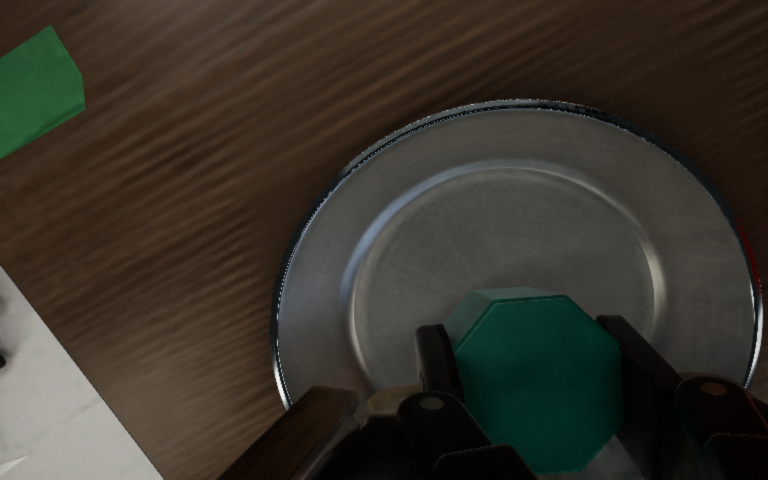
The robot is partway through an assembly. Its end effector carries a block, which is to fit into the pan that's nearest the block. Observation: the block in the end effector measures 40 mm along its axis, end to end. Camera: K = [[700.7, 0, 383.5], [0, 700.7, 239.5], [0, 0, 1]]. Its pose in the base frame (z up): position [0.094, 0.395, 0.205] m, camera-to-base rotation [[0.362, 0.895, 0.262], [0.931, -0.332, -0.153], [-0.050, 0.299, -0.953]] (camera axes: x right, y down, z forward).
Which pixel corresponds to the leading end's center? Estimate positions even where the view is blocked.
(505, 357)

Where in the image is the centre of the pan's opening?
(510, 344)

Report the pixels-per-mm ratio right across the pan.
3.6

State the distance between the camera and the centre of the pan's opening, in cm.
20.2 cm

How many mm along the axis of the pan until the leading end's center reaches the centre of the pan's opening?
8.9 mm

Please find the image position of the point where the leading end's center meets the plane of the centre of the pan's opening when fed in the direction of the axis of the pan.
(501, 343)

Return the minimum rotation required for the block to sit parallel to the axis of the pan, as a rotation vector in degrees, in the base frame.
[10, 16, 0]

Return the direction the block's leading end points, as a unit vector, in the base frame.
[0.28, -0.17, -0.95]

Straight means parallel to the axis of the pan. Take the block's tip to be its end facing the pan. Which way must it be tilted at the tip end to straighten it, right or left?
right

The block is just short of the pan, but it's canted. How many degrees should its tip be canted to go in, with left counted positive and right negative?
-8.1°

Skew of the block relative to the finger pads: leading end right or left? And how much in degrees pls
0.1° right

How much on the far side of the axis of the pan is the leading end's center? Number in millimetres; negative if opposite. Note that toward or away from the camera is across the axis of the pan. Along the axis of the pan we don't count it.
-1.1

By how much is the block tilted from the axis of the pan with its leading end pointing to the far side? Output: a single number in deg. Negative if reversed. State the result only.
17.1

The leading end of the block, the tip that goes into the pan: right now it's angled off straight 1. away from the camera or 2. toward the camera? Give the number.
1

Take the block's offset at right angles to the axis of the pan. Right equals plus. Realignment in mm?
2.2 mm

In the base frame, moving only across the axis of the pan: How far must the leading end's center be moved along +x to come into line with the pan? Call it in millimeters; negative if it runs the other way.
1.3

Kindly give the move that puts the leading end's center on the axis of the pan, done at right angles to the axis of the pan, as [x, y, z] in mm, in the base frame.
[1.3, 2.1, 0.0]

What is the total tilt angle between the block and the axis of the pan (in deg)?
18.9
